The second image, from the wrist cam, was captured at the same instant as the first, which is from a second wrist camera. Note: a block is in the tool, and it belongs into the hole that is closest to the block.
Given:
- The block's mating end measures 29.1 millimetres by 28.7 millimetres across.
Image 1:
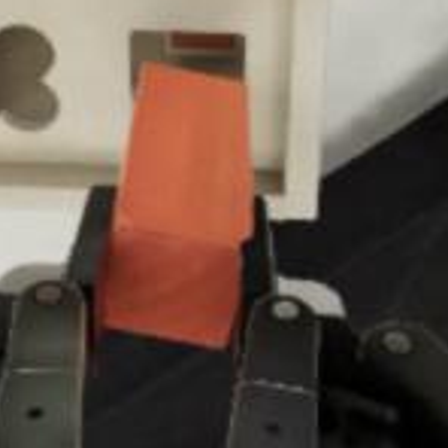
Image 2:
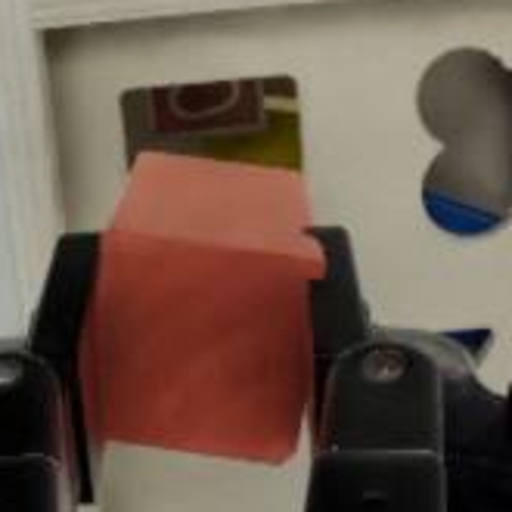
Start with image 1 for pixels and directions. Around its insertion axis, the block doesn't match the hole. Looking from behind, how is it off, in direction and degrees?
Clockwise by 12°
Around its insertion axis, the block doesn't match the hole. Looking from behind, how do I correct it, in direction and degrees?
Counter-clockwise by 12°
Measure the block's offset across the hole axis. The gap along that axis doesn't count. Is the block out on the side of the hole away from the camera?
No
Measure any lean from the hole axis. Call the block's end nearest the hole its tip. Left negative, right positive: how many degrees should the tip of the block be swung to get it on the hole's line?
2°
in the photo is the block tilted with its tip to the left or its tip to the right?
left
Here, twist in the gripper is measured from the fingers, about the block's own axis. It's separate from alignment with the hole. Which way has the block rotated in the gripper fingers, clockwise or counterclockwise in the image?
Clockwise
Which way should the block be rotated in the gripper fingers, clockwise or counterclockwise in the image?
Counterclockwise
